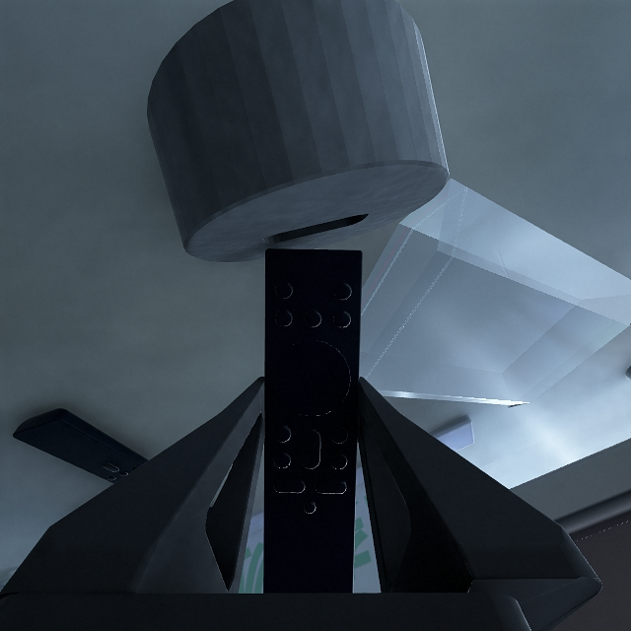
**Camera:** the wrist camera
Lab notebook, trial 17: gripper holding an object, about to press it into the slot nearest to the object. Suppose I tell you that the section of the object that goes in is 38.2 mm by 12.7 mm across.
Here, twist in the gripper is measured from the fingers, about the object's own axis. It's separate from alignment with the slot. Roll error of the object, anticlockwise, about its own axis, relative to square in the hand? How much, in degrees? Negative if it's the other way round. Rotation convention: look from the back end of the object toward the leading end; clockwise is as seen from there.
0
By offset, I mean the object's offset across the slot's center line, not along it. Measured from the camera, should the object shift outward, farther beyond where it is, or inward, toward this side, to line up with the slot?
Inward
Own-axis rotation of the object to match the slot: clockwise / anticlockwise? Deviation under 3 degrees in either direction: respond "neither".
Clockwise
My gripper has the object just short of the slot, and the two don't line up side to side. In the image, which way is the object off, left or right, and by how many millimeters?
Left, 2 mm
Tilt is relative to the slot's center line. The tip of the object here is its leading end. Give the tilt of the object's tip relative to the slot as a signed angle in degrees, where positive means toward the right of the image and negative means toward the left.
+15°
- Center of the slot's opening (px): (315, 229)
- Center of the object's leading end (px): (314, 250)
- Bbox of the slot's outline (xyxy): [262, 213, 369, 243]
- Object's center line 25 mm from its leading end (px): (313, 312)
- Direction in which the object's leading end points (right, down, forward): [0.02, -1.00, -0.08]
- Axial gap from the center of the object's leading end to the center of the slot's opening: 6 mm
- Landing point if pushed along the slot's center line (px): (310, 235)
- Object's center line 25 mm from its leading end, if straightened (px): (329, 310)
